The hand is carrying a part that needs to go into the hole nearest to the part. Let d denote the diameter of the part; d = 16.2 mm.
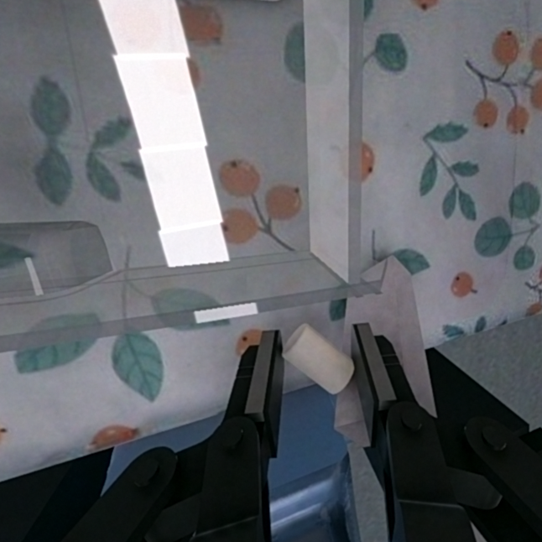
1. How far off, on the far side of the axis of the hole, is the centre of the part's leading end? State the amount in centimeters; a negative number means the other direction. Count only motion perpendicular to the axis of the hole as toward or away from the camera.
-0.01

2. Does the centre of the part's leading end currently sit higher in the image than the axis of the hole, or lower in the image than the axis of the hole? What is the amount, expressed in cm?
lower, 0.57 cm

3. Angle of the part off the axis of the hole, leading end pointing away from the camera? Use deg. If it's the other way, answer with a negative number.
-14

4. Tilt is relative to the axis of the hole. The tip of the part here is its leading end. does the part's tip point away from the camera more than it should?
no

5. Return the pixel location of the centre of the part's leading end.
(342, 376)

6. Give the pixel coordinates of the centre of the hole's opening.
(363, 375)

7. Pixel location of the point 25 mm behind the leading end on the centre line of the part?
(297, 341)

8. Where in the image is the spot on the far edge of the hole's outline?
(352, 368)

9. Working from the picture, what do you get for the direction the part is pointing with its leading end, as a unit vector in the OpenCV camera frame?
[0.76, 0.64, 0.12]

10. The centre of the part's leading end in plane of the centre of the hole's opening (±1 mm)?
no

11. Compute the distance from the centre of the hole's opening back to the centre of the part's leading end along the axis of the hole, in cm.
0.95 cm

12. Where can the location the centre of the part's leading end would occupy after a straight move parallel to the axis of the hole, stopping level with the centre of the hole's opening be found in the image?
(356, 387)
